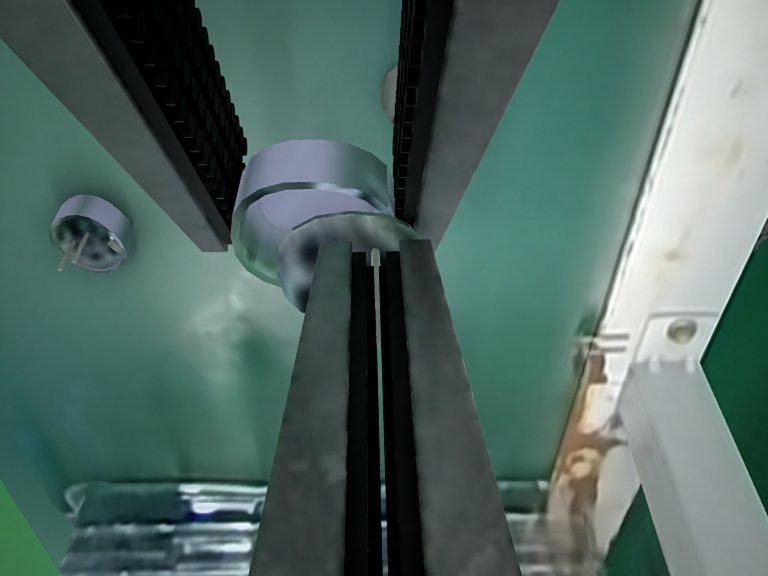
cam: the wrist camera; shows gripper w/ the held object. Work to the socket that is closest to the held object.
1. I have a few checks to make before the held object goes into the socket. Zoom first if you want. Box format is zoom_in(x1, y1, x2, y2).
zoom_in(210, 10, 630, 430)
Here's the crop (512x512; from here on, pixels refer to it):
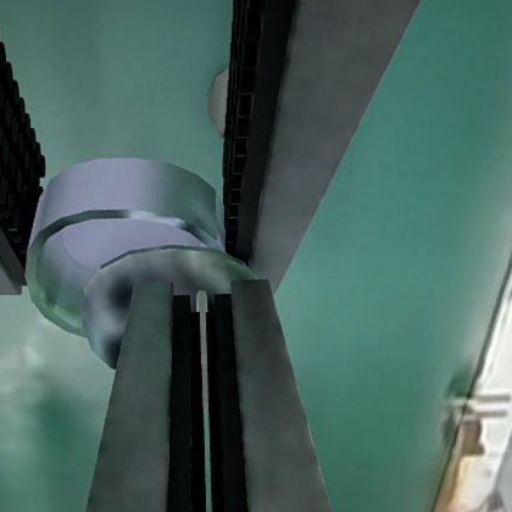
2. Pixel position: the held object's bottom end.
(174, 313)
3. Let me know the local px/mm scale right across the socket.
7.6
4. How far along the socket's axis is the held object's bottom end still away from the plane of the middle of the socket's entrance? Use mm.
4 mm
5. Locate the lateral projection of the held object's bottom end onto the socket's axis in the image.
(126, 300)
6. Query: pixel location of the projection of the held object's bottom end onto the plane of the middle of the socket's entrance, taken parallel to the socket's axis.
(175, 293)
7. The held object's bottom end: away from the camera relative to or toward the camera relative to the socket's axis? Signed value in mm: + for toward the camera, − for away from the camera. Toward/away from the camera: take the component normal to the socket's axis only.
-2
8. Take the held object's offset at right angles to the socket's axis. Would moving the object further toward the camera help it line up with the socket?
Yes
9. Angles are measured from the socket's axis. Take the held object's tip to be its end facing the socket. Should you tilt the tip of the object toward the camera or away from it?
toward
